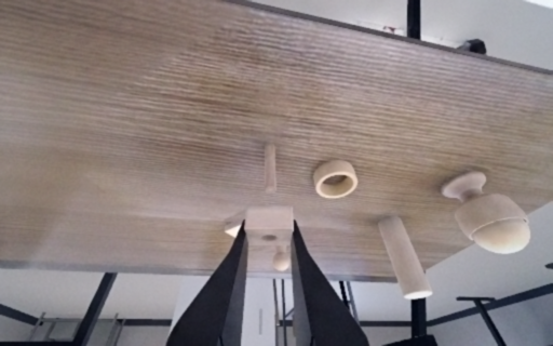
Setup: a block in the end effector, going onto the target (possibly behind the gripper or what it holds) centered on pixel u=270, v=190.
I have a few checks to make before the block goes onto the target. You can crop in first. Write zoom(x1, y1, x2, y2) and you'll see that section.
zoom(220, 150, 330, 260)
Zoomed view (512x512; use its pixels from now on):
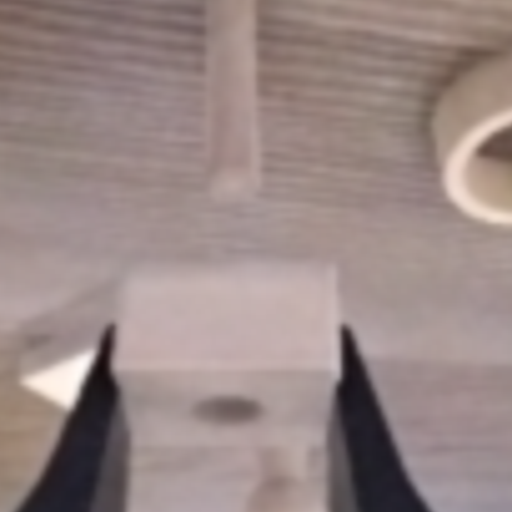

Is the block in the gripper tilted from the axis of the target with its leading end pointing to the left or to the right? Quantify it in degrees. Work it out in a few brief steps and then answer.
Leading end at (229, 307)
10 mm back along its center line: (228, 372)
If it were straight, that would be at (229, 369)
The difference has a component of 0.9 px to the left
At about 7.06 px/mm, that's 0.9 / 7.06 = 0.1 mm
Its rear end leans asin(0.1 / 10) = 1° that way, so its leading end points to the right
Answer: 1° right

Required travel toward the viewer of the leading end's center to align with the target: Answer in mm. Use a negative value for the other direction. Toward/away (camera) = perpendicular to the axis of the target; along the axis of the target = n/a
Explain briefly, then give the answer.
Leading end at (229, 307), target at (232, 187)
Gap along the axis ≈ 20.5 mm
Pushed straight on, it lands at (228, 197)
Its miss has a component of 9.4 px away from the viewer
Scale that way ≈ 3.92 px/mm
Offset = 9.4 / 3.92 = 2.4 mm
Answer: 2.4

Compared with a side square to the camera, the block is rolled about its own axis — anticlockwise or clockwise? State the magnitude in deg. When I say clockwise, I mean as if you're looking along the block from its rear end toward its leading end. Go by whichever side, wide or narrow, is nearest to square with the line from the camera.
1° anticlockwise

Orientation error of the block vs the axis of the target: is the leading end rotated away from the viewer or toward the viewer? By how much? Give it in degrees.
6° toward

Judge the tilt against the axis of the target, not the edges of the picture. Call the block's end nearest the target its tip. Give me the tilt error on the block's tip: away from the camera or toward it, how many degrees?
Toward the camera, 6°

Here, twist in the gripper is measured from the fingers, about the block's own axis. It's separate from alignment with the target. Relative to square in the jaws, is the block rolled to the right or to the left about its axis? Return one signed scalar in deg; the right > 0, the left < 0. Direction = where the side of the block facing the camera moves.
0
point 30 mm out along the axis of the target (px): (234, 357)
